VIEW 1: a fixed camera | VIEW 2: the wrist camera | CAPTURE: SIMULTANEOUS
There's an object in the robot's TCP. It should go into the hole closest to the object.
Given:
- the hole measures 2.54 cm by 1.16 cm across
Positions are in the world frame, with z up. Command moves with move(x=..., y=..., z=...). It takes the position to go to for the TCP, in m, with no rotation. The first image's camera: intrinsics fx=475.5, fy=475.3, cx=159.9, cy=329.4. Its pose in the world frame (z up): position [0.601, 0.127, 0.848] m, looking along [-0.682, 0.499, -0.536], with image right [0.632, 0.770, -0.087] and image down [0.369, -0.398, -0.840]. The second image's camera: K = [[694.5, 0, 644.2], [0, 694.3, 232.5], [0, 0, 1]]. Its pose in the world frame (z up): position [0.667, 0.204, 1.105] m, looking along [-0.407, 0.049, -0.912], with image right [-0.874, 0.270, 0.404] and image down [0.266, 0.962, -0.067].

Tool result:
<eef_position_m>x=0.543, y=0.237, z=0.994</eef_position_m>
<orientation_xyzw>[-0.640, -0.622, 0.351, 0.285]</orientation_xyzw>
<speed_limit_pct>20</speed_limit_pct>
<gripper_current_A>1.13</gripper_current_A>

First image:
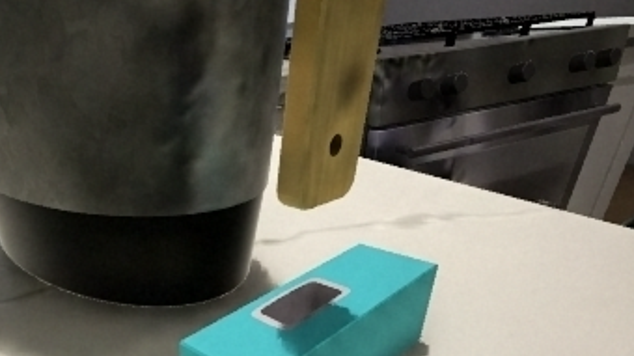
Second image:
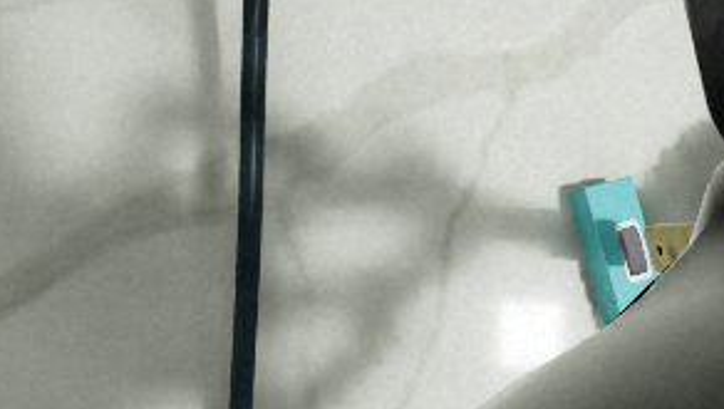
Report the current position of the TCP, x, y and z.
x=0.543, y=0.237, z=0.994
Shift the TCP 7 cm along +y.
move(x=0.543, y=0.307, z=0.994)
